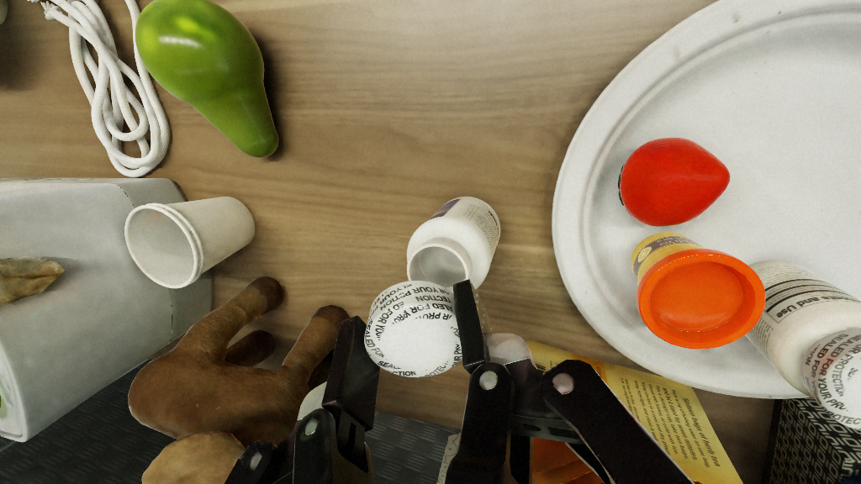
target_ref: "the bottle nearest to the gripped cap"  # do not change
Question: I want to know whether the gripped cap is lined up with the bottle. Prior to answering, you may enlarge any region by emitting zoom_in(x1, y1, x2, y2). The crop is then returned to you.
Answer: zoom_in(300, 200, 520, 420)
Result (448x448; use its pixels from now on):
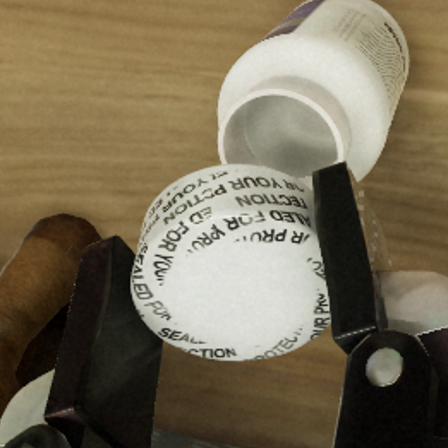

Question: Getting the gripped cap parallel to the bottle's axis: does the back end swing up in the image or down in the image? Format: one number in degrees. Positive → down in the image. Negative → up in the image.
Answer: -14

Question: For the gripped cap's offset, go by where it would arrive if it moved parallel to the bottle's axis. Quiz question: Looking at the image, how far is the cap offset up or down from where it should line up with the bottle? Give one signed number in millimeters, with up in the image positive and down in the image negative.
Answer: -4.4 mm

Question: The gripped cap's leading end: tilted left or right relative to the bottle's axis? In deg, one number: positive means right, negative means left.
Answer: -17

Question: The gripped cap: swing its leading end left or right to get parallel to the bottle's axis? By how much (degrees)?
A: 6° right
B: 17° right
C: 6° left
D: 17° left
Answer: B
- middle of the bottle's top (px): [279, 150]
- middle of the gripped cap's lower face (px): [237, 233]
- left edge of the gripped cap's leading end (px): [143, 239]
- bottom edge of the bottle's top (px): [278, 209]
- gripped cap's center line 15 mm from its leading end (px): [236, 289]
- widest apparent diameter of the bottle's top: 131 px
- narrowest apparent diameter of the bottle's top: 114 px
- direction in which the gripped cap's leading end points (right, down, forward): [-0.02, -0.54, 0.84]
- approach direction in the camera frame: [0.28, -0.31, 0.91]
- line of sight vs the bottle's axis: 28°
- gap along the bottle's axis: 32.6 mm
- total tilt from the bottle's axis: 22°
